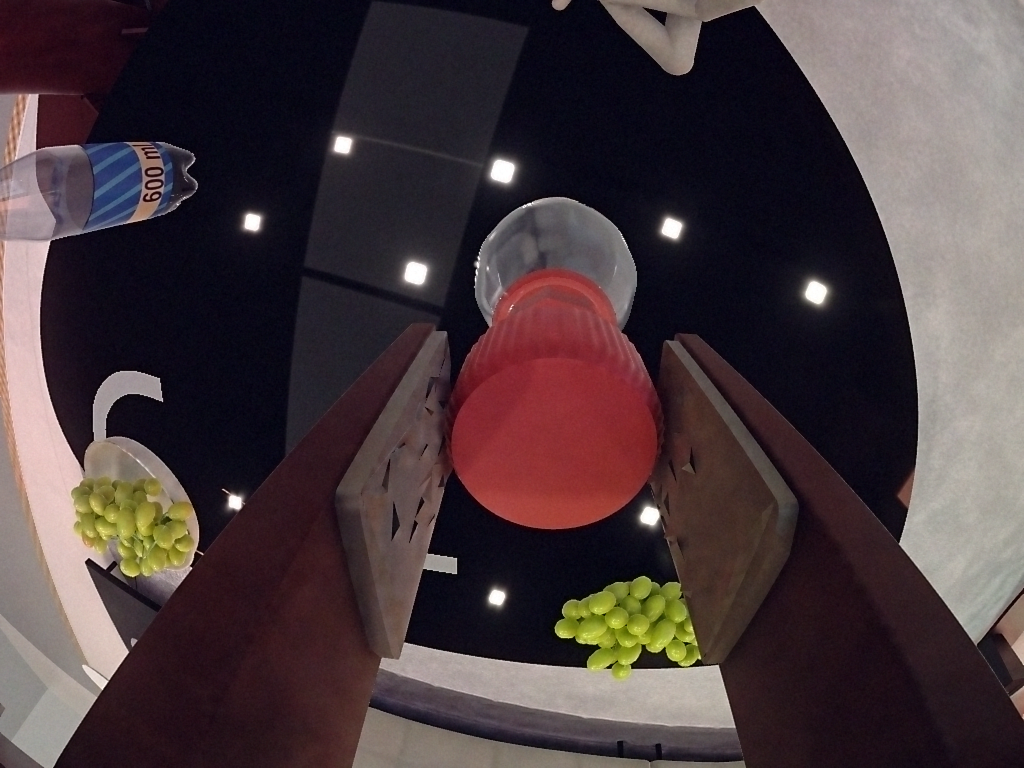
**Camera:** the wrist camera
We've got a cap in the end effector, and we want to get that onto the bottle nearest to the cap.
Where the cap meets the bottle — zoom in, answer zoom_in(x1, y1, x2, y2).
zoom_in(380, 180, 720, 520)
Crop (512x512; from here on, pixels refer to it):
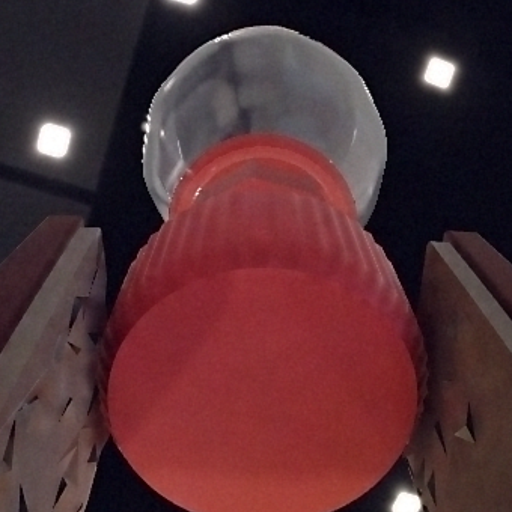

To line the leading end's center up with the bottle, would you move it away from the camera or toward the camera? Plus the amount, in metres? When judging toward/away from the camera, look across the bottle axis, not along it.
0.0031 m away

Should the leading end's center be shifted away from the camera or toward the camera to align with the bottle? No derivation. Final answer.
Away

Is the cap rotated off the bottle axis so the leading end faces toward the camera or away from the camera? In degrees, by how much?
3° toward

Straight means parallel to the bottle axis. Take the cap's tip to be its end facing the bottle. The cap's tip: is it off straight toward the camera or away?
Toward, by 3°.

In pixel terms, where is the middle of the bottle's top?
(262, 261)

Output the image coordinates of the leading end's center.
(261, 326)

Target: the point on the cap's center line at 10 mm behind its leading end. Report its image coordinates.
(262, 376)

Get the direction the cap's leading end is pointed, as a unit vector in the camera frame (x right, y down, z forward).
[0.07, -0.44, 0.90]

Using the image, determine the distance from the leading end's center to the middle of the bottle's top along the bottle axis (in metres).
0.0292

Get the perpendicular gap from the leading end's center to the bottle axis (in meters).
0.0031
